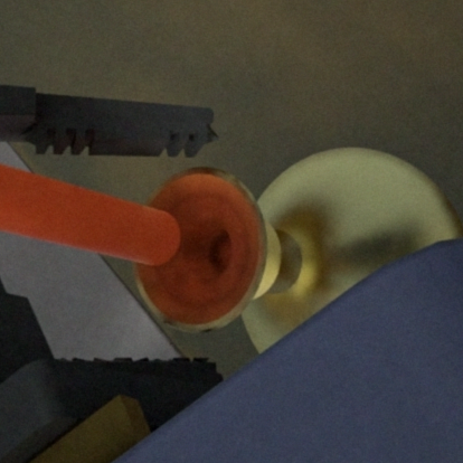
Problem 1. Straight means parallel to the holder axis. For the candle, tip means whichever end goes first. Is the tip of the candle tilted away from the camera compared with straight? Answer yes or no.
yes

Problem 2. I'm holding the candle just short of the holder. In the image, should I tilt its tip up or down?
Up

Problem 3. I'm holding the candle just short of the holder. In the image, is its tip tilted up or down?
Down

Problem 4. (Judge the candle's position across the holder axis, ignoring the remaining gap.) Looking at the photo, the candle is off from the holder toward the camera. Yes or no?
No

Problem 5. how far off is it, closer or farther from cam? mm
farther, 5 mm

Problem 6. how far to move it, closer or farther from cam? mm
closer, 5 mm

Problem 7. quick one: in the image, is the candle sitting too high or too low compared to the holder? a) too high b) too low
a
